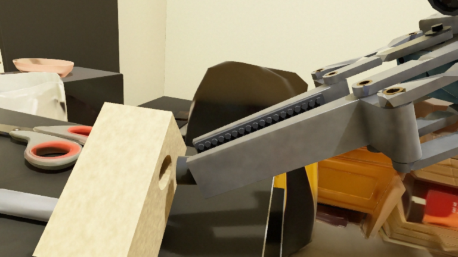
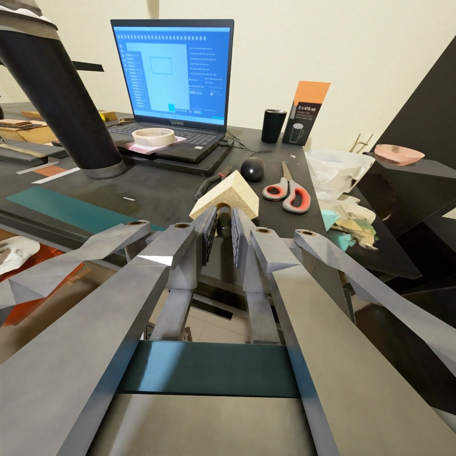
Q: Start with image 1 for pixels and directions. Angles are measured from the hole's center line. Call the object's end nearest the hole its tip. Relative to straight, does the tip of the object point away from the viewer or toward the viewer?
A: toward
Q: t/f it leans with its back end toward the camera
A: false
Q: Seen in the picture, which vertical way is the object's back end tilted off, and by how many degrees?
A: Up, 9°
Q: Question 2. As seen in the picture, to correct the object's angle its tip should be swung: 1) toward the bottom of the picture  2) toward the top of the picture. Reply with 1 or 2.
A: 2
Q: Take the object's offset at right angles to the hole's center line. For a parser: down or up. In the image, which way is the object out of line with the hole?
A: up
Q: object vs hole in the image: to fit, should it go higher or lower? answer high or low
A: low
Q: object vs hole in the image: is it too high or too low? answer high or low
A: high
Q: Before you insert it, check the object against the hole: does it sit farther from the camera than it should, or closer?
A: Farther
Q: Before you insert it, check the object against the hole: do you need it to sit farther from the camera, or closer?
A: Closer
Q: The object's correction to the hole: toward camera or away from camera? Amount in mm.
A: Toward camera, 2.4 mm.
